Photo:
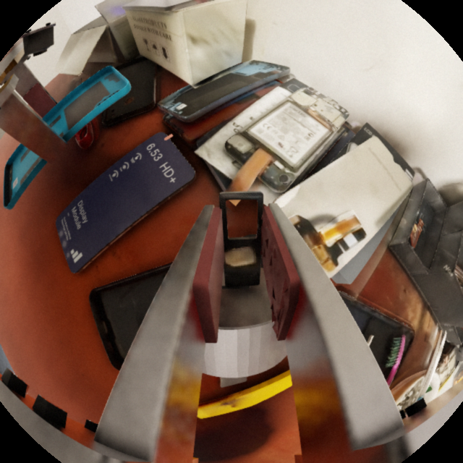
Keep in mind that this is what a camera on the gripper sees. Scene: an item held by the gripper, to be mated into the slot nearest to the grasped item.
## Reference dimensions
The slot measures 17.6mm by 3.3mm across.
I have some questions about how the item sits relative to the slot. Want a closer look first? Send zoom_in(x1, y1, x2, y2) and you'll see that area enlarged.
zoom_in(180, 170, 340, 330)
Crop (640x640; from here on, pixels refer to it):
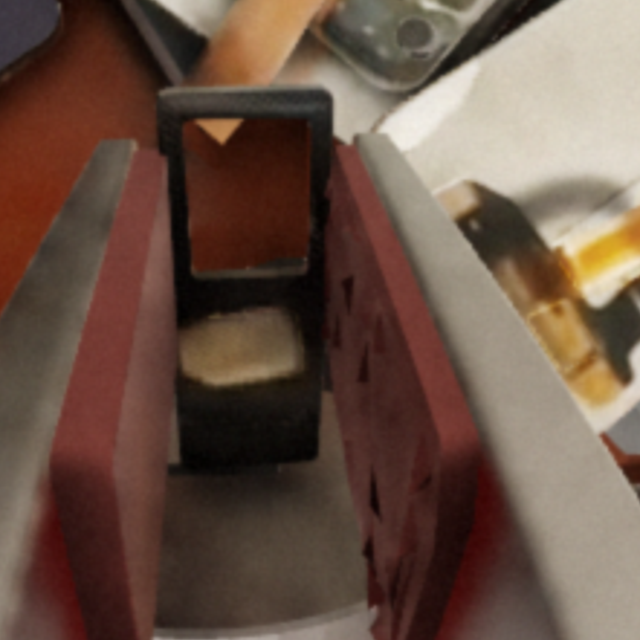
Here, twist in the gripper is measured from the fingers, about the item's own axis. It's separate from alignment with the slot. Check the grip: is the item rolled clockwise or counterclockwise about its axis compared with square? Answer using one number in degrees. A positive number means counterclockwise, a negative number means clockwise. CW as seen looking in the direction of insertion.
1
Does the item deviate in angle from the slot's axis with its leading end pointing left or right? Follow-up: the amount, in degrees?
1 degree right
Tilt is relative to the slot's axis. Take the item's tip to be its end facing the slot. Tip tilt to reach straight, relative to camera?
19° toward the camera.
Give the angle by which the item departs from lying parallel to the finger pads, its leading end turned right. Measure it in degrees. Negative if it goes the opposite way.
1
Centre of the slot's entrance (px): (205, 469)
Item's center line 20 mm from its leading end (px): (246, 322)
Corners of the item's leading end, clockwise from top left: (181, 460), (316, 455), (318, 464), (180, 470)
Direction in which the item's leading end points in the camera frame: [0.05, 0.88, 0.47]
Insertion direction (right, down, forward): [0.02, 0.99, 0.17]
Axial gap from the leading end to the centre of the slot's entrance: 1.1 mm
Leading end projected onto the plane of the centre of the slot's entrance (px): (249, 471)
